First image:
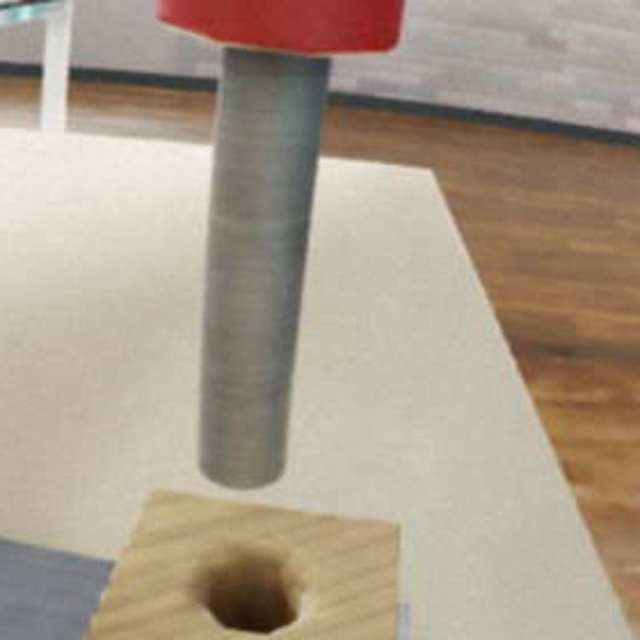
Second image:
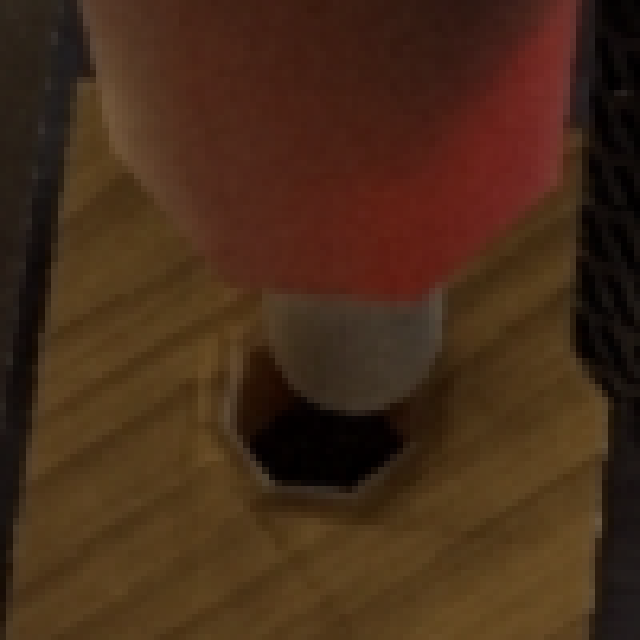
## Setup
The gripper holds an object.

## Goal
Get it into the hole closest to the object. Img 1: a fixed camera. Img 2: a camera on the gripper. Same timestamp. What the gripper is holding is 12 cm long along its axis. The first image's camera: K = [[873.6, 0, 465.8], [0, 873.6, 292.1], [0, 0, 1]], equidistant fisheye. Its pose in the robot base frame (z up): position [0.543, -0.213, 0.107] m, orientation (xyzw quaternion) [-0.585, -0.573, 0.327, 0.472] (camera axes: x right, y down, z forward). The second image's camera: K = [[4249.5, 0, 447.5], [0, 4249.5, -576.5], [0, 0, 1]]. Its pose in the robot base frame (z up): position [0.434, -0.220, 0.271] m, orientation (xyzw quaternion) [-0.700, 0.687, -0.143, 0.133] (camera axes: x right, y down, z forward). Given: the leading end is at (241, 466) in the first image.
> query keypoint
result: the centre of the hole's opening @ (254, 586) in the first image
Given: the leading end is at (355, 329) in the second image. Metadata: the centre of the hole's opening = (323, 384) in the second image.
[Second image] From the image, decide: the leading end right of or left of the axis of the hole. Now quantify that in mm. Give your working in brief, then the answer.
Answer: Leading end at (355, 329), hole at (323, 384)
Gap along the axis ≈ 14.9 mm
Pushed straight in, it lands at (356, 382)
Its miss has a component of 33.5 px right
Scale that way ≈ 19.11 px/mm
Offset = 33.5 / 19.11 = 1.8 mm
=> Right, 1.8 mm
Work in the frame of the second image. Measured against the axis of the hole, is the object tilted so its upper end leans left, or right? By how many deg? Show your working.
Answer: Leading end at (355, 329)
50 mm back along its center line: (339, 5)
If it were straight, that would be at (351, 87)
The difference has a component of 12.7 px left
At about 26.04 px/mm, that's 12.7 / 26.04 = 0.5 mm
Its upper end leans asin(0.5 / 50) = 1° that way, so its leading end points right
=> Left, 1°
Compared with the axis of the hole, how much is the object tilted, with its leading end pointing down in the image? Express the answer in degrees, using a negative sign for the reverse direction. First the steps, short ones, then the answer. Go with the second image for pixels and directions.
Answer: Leading end at (355, 329)
50 mm back along its center line: (339, 5)
If it were straight, that would be at (351, 87)
The difference has a component of 82.3 px up in the image
At about 25.51 px/mm, that's 82.3 / 25.51 = 3.2 mm
Its upper end leans asin(3.2 / 50) = 4° that way, so its leading end points down in the image
=> +4
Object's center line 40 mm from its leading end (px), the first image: (280, 34)
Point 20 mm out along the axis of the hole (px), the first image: (262, 421)
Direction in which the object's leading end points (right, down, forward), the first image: [-0.18, 0.90, 0.40]
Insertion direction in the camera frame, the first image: [-0.16, 0.93, 0.34]
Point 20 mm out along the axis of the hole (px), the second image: (318, 311)
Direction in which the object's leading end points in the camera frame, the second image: [-0.01, 0.44, 0.90]
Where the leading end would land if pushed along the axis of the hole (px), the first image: (237, 585)
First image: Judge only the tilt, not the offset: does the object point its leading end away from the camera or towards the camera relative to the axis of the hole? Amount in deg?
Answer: Away, 4°
